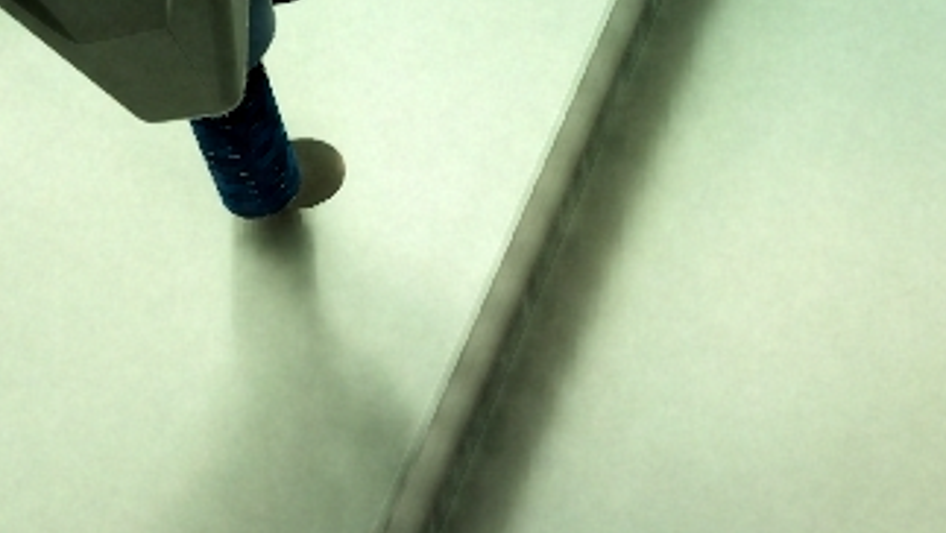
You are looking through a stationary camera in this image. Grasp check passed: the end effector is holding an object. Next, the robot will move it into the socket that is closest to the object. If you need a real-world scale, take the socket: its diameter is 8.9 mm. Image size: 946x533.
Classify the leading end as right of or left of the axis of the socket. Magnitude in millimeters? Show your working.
Leading end at (261, 188), socket at (300, 172)
Gap along the axis ≈ 3.1 mm
Pushed straight in, it lands at (266, 207)
Its miss has a component of 40.8 px left
Scale that way ≈ 9.97 px/mm
Offset = 40.8 / 9.97 = 4.1 mm
=> 4.1 mm left

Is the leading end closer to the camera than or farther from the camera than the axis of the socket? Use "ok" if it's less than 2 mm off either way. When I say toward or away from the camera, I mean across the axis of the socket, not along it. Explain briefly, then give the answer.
Leading end at (261, 188), socket at (300, 172)
Gap along the axis ≈ 3.1 mm
Pushed straight in, it lands at (266, 207)
Its miss has a component of 27.0 px closer to the camera
Scale that way ≈ 7.74 px/mm
Offset = 27.0 / 7.74 = 3.5 mm
=> Closer
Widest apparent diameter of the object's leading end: 84 px
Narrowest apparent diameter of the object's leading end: 61 px
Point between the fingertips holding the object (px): (241, 46)
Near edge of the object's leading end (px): (268, 219)
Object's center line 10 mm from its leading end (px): (237, 118)
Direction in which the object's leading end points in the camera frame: [0.20, 0.58, 0.79]
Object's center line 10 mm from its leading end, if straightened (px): (245, 120)
